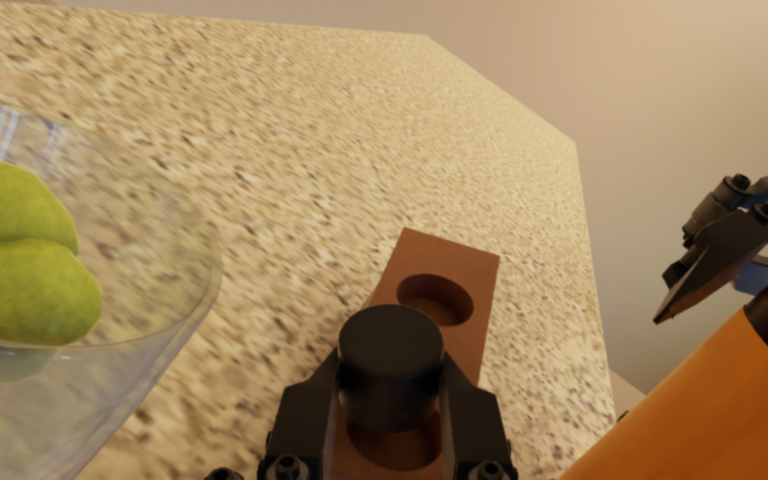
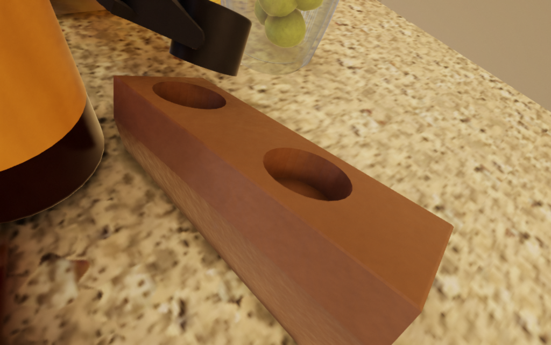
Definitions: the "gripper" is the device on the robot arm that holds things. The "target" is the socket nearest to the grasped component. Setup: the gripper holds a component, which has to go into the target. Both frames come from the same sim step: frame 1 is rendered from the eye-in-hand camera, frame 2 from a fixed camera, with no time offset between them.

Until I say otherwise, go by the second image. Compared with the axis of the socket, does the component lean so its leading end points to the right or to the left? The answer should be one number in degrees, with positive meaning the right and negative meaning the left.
-5
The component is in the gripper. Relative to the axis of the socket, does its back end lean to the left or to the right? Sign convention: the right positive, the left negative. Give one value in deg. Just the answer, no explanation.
5
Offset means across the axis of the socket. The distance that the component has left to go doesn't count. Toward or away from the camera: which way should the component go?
Toward the camera
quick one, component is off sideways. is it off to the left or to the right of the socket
to the right
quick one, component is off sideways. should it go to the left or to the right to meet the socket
to the left
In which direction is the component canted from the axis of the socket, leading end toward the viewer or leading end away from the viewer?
toward
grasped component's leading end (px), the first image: (388, 392)
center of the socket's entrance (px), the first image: (396, 426)
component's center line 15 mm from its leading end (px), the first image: (390, 358)
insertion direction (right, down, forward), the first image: [-0.18, 0.81, 0.56]
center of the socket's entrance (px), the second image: (190, 94)
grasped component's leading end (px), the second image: (204, 64)
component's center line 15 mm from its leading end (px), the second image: (212, 29)
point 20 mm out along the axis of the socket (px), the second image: (197, 49)
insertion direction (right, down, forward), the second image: [-0.28, 0.83, 0.49]
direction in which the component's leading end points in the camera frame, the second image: [-0.34, 0.87, 0.35]
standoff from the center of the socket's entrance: 14.1 mm
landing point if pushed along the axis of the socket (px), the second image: (199, 93)
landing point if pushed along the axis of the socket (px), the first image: (380, 421)
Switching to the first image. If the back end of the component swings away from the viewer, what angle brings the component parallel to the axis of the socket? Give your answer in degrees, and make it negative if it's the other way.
2
